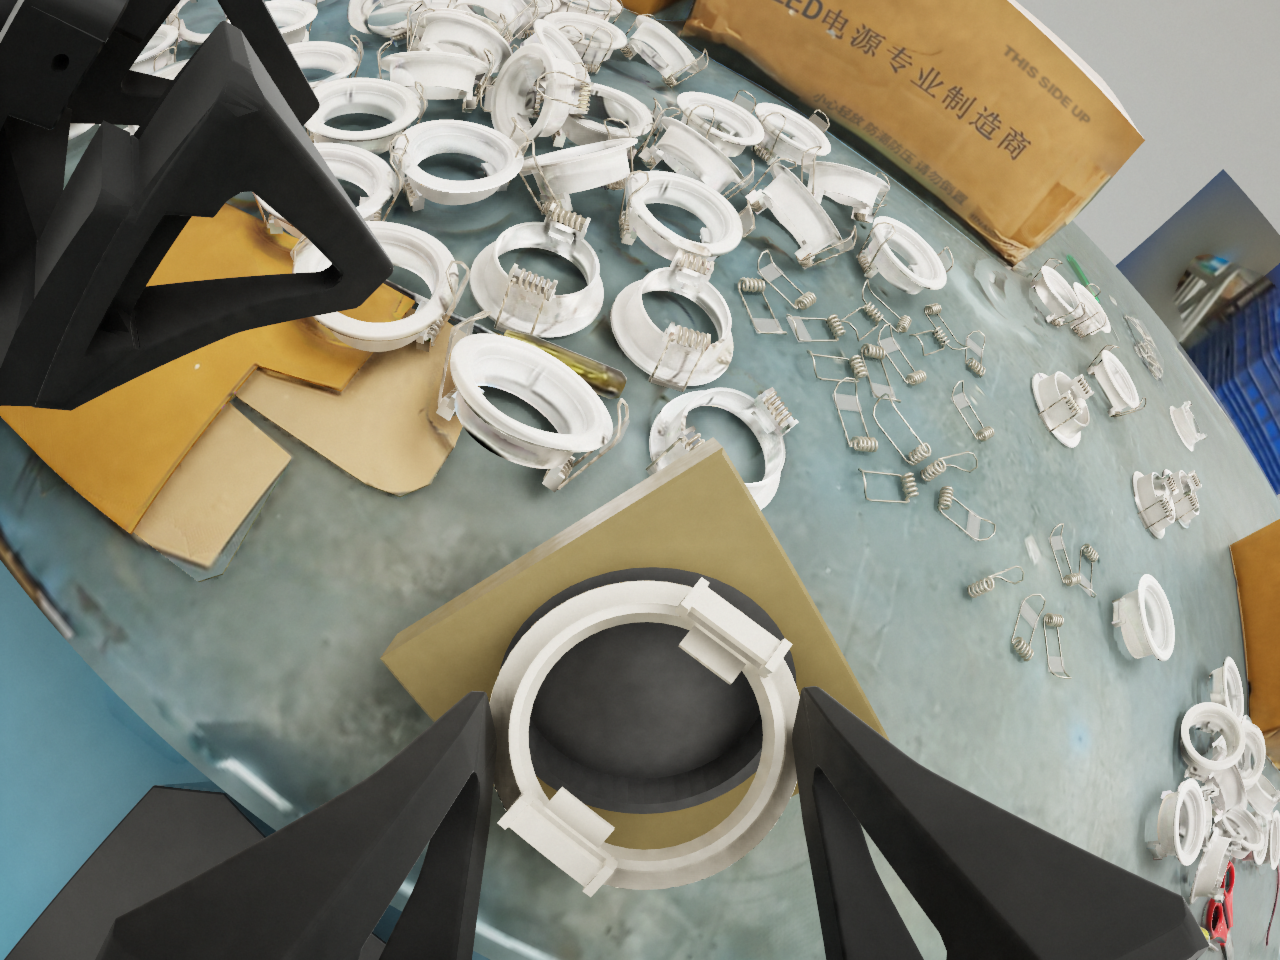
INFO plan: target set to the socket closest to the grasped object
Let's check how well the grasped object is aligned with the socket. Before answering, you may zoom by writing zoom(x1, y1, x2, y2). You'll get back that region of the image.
zoom(380, 300, 950, 870)
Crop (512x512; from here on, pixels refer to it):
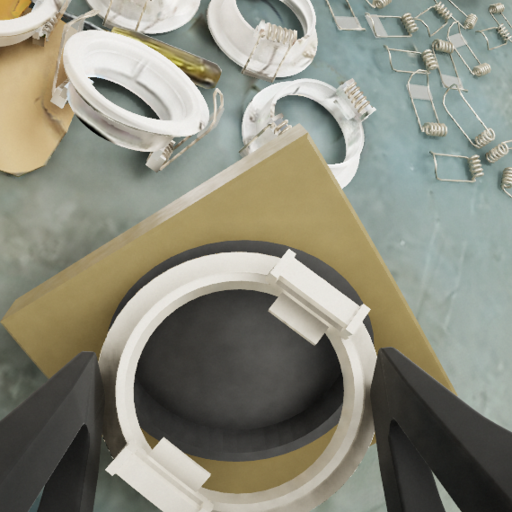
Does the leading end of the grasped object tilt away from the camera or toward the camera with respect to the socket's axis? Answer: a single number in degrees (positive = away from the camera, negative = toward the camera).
36
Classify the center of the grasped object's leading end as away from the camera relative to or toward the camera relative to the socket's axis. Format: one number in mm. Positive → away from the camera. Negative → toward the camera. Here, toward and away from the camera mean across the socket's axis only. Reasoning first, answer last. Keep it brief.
Leading end at (238, 391), socket at (241, 365)
Gap along the axis ≈ 22.6 mm
Pushed straight in, it lands at (234, 338)
Its miss has a component of 28.0 px toward the camera
Scale that way ≈ 3.26 px/mm
Offset = 28.0 / 3.26 = 8.6 mm
Answer: -8.6
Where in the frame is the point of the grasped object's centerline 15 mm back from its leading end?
(239, 392)
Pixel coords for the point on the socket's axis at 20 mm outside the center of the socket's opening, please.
(245, 413)
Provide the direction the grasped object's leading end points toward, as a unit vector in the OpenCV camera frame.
[-0.01, 0.39, 0.92]
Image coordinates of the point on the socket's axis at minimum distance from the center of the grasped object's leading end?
(245, 420)
